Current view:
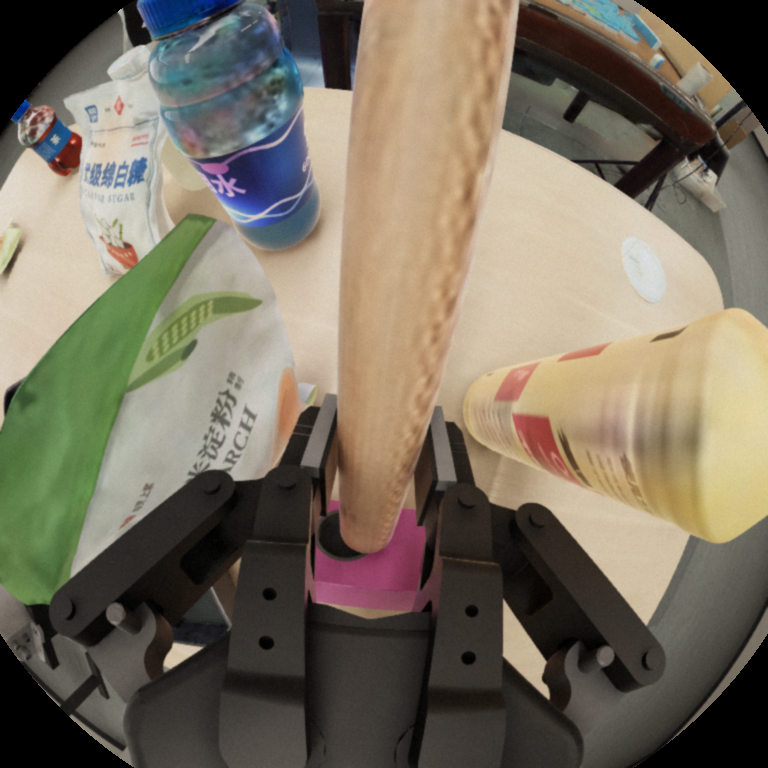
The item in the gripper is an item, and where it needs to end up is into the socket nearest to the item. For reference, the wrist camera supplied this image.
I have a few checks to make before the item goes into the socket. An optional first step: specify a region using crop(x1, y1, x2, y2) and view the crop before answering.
crop(240, 390, 490, 640)
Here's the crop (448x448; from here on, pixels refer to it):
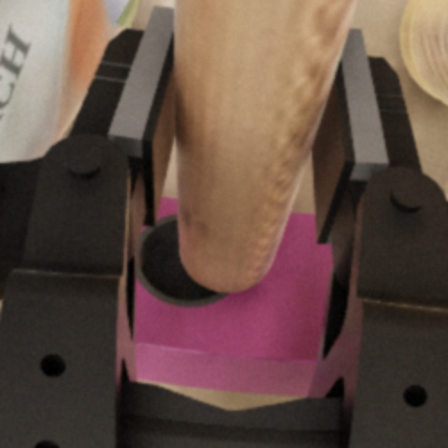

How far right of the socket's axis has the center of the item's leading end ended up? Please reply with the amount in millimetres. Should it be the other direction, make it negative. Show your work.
Leading end at [226, 250], socket at [188, 258]
Gap along the axis ≈ 5.0 mm
Pushed straight in, it lands at [225, 259]
Its miss has a component of 37.0 px right
Scale that way ≈ 3.39 px/mm
Offset = 37.0 / 3.39 = 10.9 mm
Answer: 10.9

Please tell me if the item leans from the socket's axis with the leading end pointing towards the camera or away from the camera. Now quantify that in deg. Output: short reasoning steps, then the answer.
If it were straight, the item would be seen about 32° from end-on
It's seen about 22° from end-on
Its tail end leans 32 - 22 = 10° towards the camera, so its leading end points away from the camera
Answer: away, 10°

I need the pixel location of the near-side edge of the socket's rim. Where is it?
[183, 300]

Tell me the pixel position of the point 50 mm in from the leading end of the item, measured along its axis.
[239, 165]

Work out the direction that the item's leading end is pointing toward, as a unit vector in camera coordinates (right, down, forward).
[-0.10, 0.75, 0.66]
